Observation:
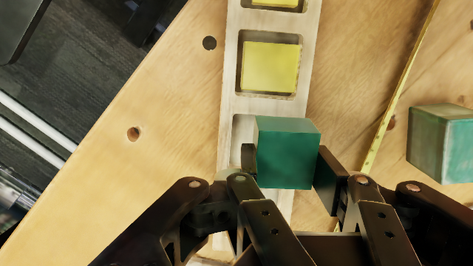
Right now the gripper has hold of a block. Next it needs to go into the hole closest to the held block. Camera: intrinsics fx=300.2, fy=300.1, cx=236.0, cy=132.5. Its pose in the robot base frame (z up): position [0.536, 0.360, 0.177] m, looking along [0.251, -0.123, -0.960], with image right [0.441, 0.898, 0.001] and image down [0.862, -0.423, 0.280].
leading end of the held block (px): [279, 143]
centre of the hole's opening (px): [259, 145]
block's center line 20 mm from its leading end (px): [285, 158]
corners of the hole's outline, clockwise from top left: [232, 113], [293, 118], [285, 175], [228, 171]
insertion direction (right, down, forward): [0.00, -0.28, 0.96]
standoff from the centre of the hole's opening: 14.3 mm
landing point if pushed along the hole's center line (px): [276, 136]

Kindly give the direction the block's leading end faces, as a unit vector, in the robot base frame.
[-0.11, 0.02, -0.99]

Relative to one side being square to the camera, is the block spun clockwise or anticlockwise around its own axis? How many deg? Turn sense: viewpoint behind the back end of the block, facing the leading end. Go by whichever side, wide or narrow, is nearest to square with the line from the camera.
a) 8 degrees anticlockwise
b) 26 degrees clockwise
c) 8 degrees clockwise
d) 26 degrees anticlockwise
b

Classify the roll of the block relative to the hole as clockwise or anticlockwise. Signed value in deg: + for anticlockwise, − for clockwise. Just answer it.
1

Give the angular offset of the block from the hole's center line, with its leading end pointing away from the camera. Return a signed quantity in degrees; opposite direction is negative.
-7

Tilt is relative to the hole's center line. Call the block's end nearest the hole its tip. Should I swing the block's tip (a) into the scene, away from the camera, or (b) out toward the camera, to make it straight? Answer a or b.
a

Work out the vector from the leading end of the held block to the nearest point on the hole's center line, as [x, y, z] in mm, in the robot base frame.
[0.9, -12.0, 0.0]

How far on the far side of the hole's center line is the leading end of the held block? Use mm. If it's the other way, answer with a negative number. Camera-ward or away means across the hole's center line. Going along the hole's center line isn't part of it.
-2.4

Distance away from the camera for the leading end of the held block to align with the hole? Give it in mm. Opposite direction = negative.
2.4
